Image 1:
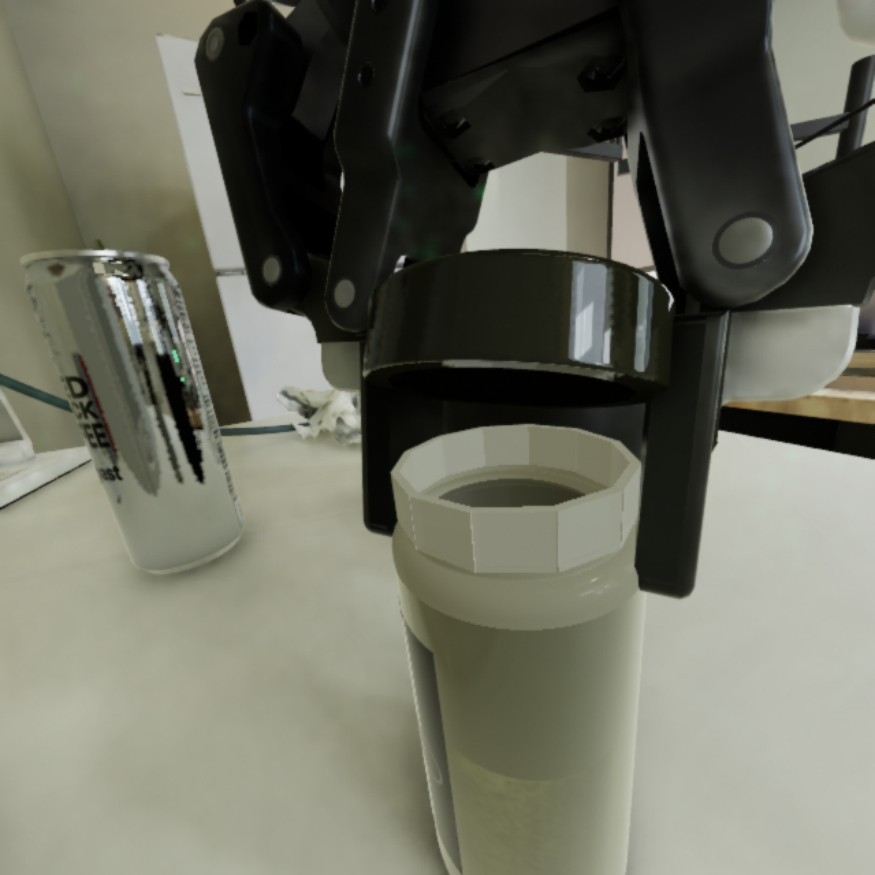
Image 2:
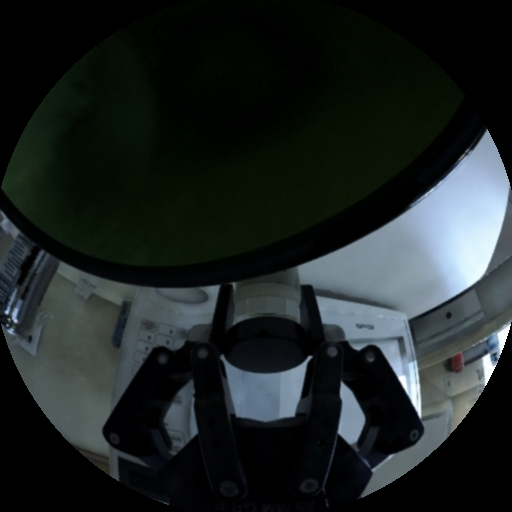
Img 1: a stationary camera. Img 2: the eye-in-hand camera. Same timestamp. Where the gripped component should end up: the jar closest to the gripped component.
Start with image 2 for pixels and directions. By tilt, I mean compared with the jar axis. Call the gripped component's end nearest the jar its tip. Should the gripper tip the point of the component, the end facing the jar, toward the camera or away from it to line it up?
Toward the camera

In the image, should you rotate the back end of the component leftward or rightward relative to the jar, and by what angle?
Leftward, 1.9°

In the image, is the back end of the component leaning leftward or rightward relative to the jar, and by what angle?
Rightward, 1.9°
